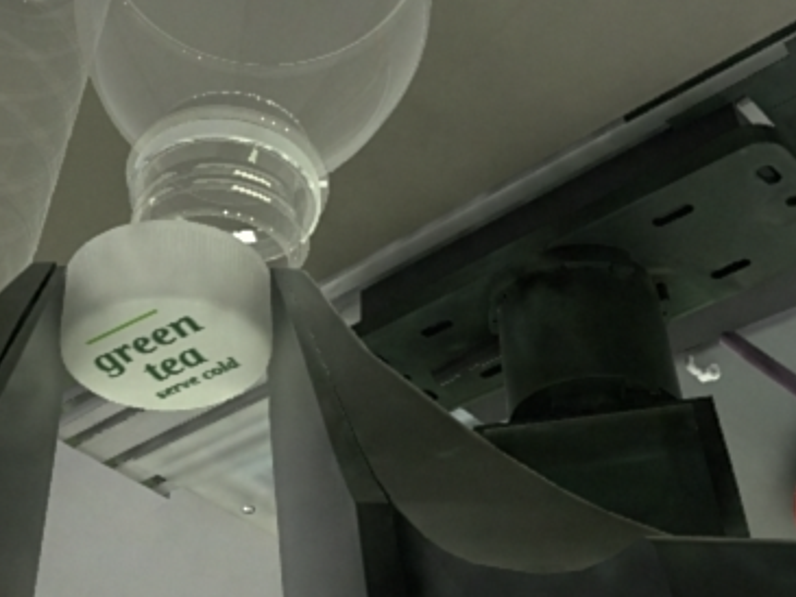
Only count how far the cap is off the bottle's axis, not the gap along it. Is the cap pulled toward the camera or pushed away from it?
pushed
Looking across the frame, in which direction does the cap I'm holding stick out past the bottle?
To the left.
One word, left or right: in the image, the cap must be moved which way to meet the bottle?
right
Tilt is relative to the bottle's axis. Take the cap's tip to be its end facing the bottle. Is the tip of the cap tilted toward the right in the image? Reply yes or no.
no
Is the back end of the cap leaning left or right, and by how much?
Right, 7°
